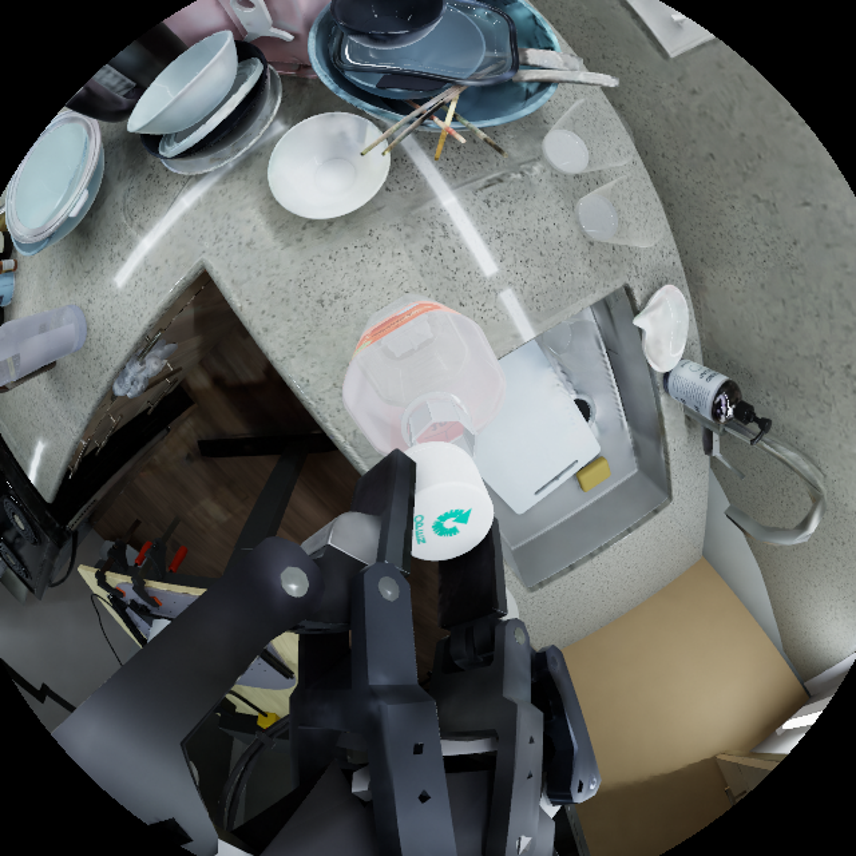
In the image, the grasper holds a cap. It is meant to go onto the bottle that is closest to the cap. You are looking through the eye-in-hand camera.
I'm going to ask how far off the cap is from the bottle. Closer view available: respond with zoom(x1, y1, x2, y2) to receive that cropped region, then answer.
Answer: zoom(300, 340, 490, 530)
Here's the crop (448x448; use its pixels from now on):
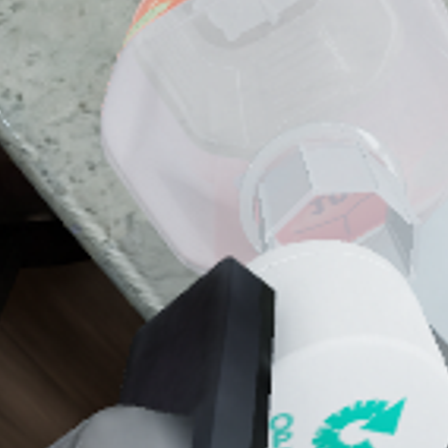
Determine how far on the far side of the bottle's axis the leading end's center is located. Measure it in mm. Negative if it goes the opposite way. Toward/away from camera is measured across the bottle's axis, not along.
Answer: 0.5
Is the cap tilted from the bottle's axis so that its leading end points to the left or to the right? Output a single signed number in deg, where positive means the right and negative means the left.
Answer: -5
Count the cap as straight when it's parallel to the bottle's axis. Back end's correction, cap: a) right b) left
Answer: b
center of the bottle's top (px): [344, 256]
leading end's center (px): [309, 339]
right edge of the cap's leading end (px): [415, 304]
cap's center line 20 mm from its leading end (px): [341, 424]
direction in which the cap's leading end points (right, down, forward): [-0.19, -0.40, 0.90]
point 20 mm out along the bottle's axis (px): [367, 321]
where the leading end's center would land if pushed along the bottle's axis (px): [294, 272]
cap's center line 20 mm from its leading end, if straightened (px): [329, 429]
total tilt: 5°
